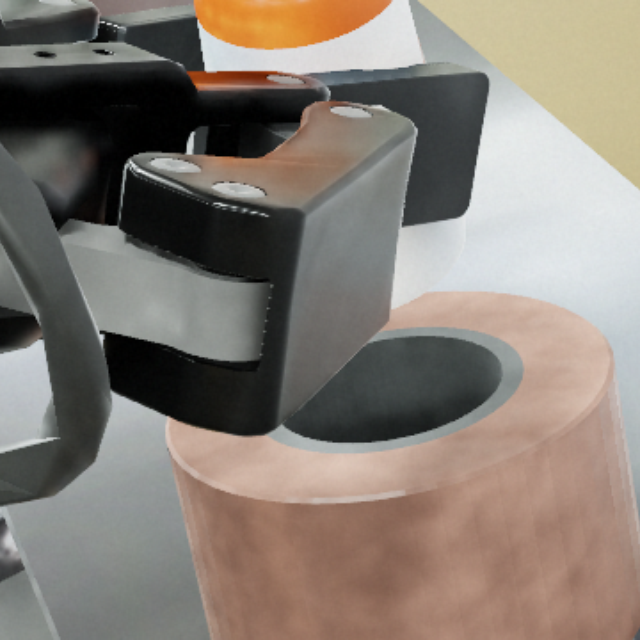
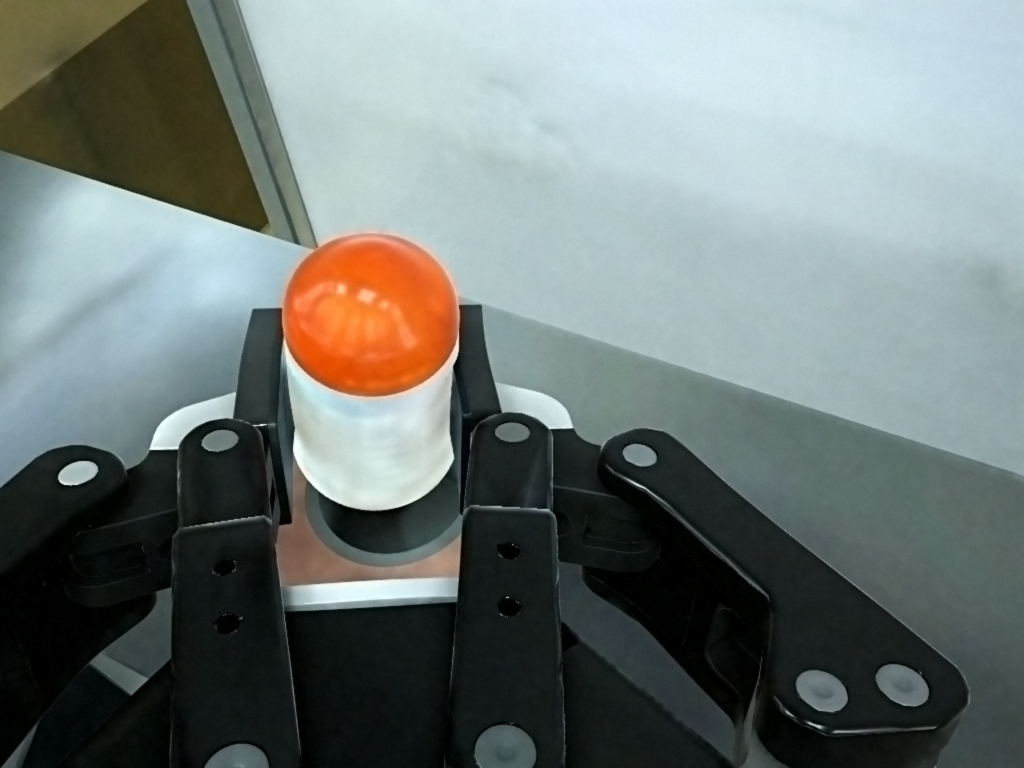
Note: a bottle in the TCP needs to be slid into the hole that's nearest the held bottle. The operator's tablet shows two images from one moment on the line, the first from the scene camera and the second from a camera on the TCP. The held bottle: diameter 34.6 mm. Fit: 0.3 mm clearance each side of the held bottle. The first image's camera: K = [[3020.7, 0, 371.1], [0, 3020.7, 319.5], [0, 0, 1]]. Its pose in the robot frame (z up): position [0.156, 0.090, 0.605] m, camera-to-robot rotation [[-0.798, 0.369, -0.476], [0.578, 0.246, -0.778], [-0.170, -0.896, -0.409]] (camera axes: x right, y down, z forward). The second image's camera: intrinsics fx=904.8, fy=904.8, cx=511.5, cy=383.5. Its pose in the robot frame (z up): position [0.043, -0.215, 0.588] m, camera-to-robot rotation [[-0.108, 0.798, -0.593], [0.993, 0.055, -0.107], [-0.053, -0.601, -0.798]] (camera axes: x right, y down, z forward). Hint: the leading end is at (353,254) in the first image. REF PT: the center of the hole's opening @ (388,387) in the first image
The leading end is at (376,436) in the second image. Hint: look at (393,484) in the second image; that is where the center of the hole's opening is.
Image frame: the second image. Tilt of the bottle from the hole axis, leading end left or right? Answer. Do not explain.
Left
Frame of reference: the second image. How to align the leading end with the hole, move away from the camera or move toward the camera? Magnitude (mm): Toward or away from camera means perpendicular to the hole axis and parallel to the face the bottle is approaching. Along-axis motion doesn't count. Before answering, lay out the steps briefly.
The second image: leading end at (376,436), hole at (393,484)
The first image: leading end at (353,254), hole at (388,387)
Let g be the gap along the axis, d the offset away from the second image's camera, and s the offset to the right in the second image
s ≈ -0.5 mm
In the second image it looks 10.8 mm out along the axis: 0.53 g + 0.85 d = 10.8
In the first image it looks 20.4 mm out along the axis: 0.9 g + 0.36 d - 0.24 s = 20.4
Solving: g = 23.2 mm, d = -1.8 mm
=> Away, 1.8 mm
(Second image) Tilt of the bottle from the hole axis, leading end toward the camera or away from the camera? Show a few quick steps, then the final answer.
Leading end at (376,436)
50 mm back along its center line: (371,306)
If it were straight, that would be at (325,270)
The difference has a component of 41.6 px toward the camera
At about 4.34 px/mm, that's 41.6 / 4.34 = 9.6 mm
Its rear end leans asin(9.6 / 50) = 11° that way, so its leading end points away from the camera
=> Away
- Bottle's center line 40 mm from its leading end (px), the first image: (305,27)
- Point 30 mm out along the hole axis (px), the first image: (353,207)
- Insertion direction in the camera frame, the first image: [0.17, 0.90, 0.41]
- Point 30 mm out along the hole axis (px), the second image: (371,410)
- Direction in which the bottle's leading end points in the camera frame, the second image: [-0.11, 0.48, 0.87]
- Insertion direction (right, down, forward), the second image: [0.05, 0.60, 0.80]
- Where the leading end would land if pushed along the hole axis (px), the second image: (393,491)
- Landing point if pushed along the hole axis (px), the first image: (379,393)
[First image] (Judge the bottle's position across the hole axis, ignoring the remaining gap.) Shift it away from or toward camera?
Away
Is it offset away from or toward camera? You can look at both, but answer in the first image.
Toward
